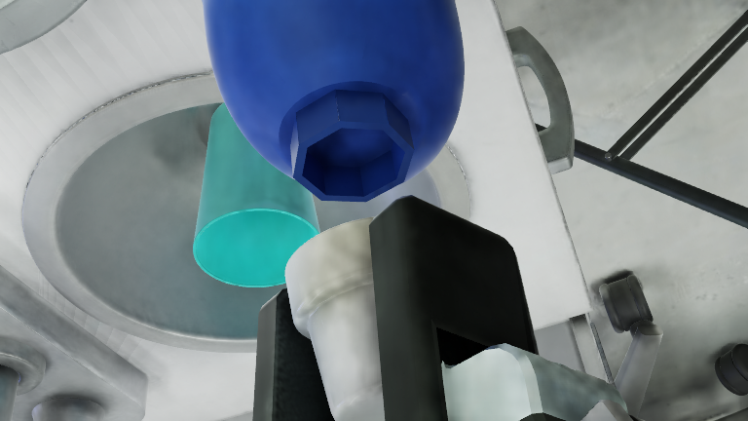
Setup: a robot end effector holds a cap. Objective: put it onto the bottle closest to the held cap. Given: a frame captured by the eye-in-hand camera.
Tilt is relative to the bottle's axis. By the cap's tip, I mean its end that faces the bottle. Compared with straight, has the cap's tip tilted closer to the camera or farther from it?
Closer to the camera.

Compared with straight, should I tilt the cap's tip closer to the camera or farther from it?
Farther from the camera.

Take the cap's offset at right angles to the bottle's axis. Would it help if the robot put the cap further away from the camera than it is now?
No

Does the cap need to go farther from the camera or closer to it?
Closer to the camera, by 4 mm.

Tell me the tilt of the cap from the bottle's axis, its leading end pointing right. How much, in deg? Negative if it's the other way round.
-5.5

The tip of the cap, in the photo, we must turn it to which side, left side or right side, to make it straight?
right
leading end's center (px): (365, 257)
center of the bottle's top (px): (353, 164)
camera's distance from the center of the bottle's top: 13.2 cm
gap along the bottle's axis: 15 mm
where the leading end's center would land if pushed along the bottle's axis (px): (355, 181)
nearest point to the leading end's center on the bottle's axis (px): (363, 240)
